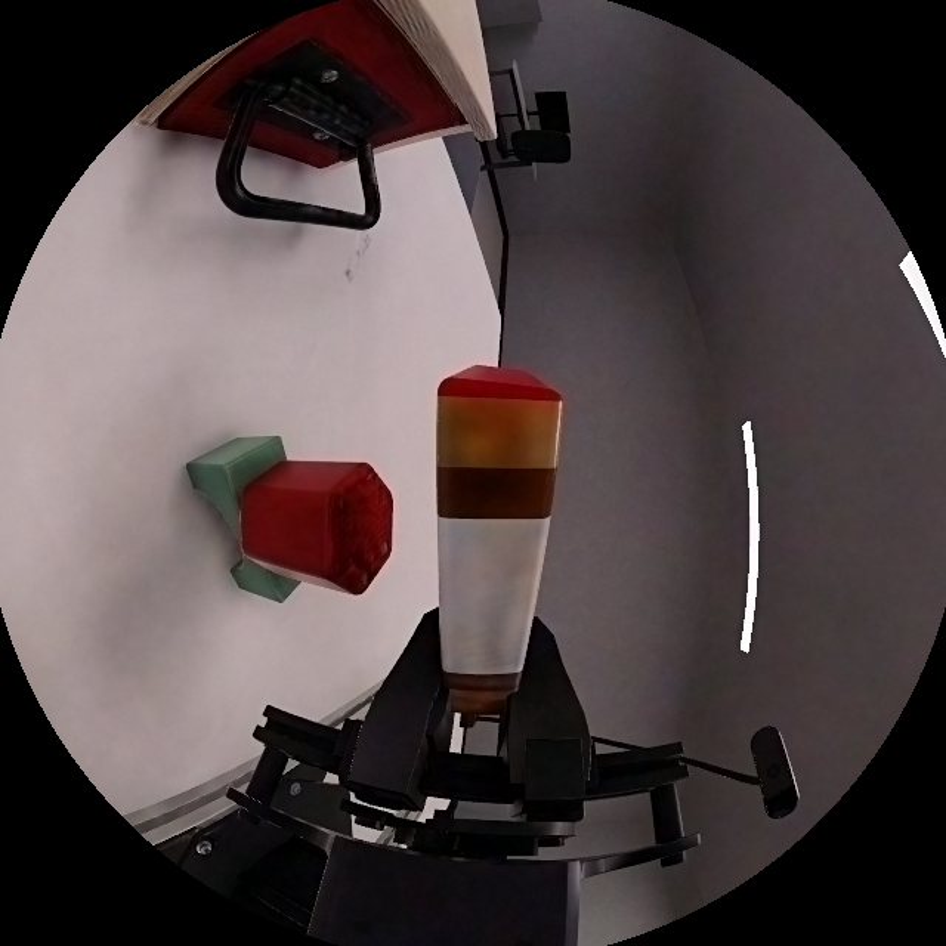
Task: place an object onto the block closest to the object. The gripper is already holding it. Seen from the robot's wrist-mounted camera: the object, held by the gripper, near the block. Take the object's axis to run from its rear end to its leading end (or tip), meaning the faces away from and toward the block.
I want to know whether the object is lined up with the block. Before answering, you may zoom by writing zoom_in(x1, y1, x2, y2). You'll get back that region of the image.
zoom_in(130, 280, 620, 770)
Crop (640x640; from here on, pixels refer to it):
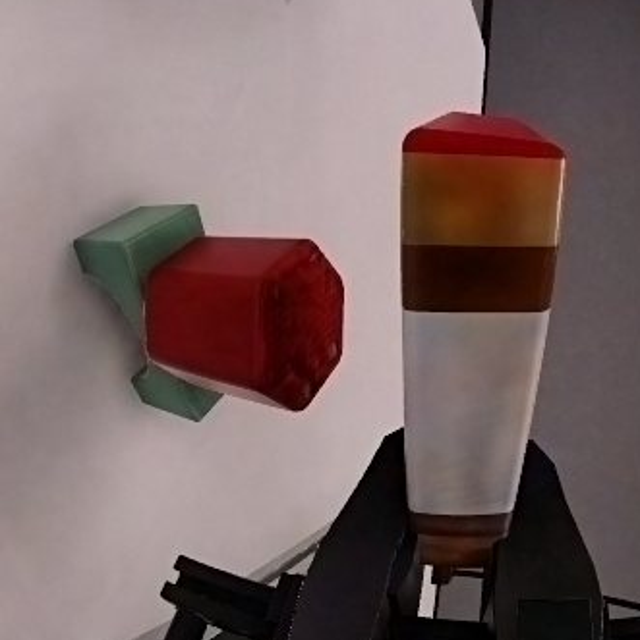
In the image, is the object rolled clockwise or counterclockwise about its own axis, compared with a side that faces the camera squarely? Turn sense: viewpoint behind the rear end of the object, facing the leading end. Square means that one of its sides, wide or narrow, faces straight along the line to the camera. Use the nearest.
counterclockwise
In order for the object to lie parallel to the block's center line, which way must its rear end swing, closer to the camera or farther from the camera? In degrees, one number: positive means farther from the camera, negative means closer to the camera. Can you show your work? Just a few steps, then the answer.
If it were straight, the object would be seen about 73° from end-on
It's seen about 84° from end-on
Its rear end leans 84 - 73 = 11° farther from the camera, so its leading end points closer to the camera
=> -11
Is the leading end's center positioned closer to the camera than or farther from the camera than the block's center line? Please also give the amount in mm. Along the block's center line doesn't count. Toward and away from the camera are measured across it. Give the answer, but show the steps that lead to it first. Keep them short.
Leading end at [424, 336], block at [309, 326]
Gap along the axis ≈ 34.9 mm
Pushed straight on, it lands at [265, 318]
Its miss has a component of 45.1 px closer to the camera
Scale that way ≈ 2.46 px/mm
Offset = 45.1 / 2.46 = 18.3 mm
=> closer, 18.3 mm
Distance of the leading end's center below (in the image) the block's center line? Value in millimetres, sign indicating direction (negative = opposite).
-0.5
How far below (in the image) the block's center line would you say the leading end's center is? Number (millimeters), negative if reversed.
-0.5
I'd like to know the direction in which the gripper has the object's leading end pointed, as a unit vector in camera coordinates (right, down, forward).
[-1.00, -0.06, 0.07]
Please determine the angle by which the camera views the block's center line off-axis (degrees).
58°
